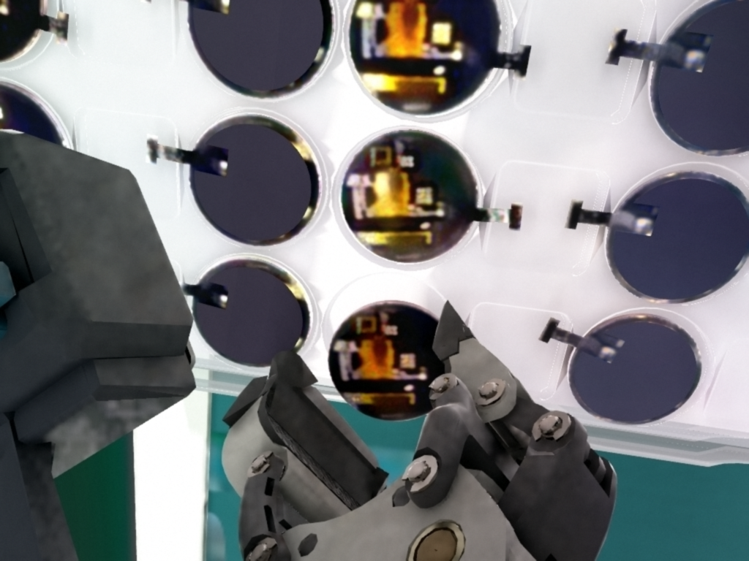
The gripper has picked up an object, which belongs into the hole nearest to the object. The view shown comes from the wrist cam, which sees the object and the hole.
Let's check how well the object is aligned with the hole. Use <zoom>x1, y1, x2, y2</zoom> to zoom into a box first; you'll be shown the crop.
<zoom>280, 190, 520, 430</zoom>
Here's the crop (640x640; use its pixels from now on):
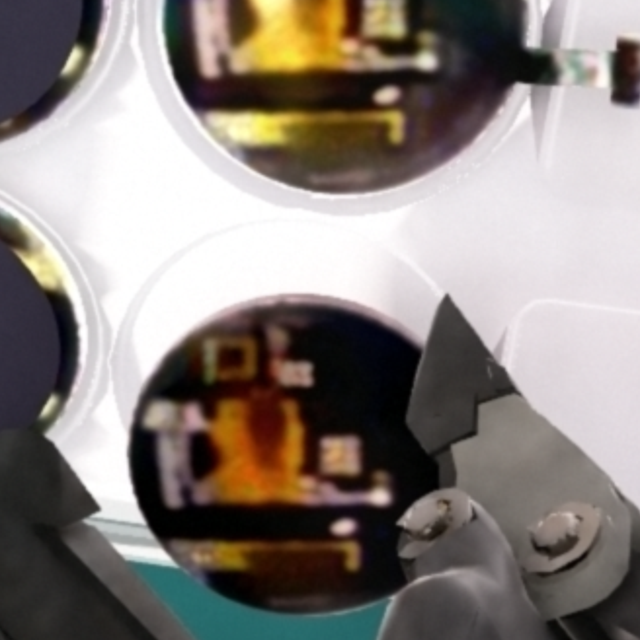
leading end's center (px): [301, 454]
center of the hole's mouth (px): [292, 386]
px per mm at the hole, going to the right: 7.3
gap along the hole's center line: 11.8 mm
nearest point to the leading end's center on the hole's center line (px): [284, 429]
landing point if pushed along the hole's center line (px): [308, 409]

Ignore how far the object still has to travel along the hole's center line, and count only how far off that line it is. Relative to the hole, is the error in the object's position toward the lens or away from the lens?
Away from the lens

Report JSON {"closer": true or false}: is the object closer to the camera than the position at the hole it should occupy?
{"closer": false}

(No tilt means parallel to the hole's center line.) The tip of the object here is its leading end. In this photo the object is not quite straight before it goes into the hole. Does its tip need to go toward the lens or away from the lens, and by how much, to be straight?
Toward the lens, 5°

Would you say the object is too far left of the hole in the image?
No

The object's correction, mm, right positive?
-2.7 mm
